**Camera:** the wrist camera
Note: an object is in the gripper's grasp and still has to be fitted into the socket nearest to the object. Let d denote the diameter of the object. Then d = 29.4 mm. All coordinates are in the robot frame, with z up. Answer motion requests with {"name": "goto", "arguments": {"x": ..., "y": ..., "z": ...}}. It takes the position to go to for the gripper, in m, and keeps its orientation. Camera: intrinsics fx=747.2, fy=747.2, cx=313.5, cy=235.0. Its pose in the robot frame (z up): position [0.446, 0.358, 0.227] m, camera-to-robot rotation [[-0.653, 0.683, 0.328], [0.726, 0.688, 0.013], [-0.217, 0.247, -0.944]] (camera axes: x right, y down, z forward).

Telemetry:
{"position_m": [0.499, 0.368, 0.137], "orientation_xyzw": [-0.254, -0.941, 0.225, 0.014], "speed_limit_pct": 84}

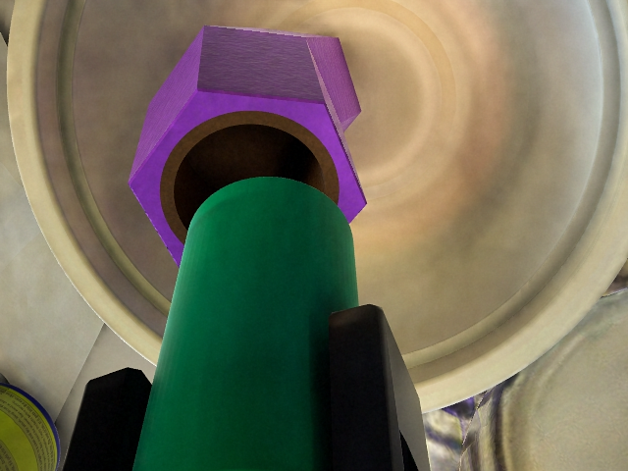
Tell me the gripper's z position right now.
0.137 m
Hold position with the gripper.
{"name": "goto", "arguments": {"x": 0.499, "y": 0.368, "z": 0.137}}
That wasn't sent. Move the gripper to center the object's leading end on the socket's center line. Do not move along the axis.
{"name": "goto", "arguments": {"x": 0.501, "y": 0.366, "z": 0.138}}
